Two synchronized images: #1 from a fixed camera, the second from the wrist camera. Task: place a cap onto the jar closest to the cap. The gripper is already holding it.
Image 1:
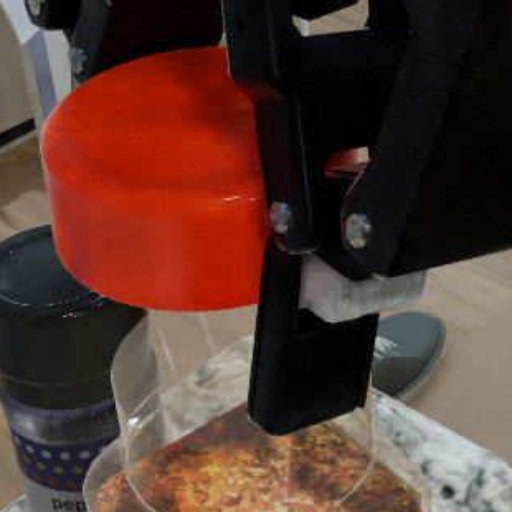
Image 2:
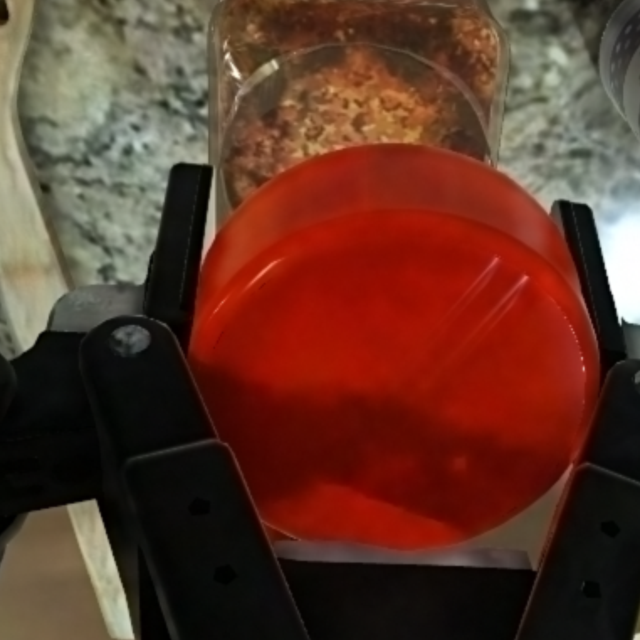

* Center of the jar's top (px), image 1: (240, 358)
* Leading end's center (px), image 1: (210, 218)
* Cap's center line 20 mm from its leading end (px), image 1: (199, 124)
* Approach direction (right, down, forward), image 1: [0.07, 0.82, 0.57]
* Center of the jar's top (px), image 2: (359, 228)
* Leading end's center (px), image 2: (390, 319)
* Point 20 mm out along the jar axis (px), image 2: (361, 283)
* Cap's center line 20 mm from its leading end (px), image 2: (397, 397)
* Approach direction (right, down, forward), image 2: [-0.13, -0.51, 0.85]
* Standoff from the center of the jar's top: 31.7 mm
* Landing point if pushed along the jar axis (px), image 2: (383, 227)
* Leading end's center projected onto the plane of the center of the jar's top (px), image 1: (226, 349)
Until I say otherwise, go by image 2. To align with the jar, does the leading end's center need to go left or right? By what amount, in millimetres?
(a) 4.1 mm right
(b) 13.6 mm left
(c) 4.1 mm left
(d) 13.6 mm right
c
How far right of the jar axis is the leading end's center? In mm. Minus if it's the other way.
+4.1
